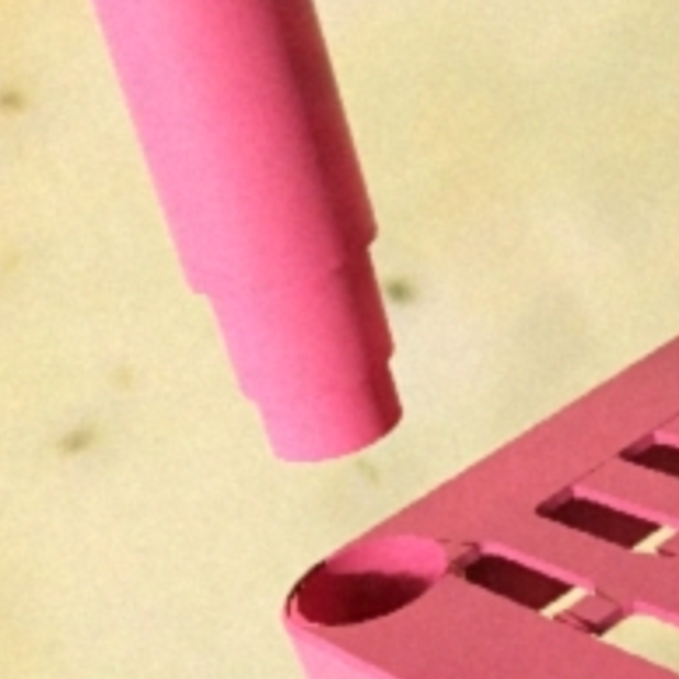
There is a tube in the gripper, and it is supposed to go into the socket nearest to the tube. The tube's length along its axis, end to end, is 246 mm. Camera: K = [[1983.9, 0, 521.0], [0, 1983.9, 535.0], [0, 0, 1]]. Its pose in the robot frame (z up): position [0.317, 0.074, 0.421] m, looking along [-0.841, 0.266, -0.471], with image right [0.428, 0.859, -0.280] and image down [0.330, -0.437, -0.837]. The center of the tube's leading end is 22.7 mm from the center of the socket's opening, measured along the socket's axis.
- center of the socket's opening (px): [371, 581]
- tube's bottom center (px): [336, 428]
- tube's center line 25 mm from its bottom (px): [280, 250]
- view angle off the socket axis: 62.1 degrees
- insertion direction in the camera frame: [0.28, 0.84, 0.47]
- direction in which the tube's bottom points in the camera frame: [0.23, 0.85, 0.47]
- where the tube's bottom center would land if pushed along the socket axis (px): [390, 574]
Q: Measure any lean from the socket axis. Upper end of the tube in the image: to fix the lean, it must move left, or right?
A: left
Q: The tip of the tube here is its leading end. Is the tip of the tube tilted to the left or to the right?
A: The tip is tilted to the left.
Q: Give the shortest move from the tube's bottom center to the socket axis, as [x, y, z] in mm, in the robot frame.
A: [-0.6, -2.7, 0.0]
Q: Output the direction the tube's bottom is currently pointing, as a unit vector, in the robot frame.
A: [-0.01, -0.05, -1.00]
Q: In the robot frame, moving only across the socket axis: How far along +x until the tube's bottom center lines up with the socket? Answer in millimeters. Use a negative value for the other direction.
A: -1
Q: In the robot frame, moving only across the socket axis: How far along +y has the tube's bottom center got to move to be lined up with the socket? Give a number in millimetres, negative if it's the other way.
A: -3
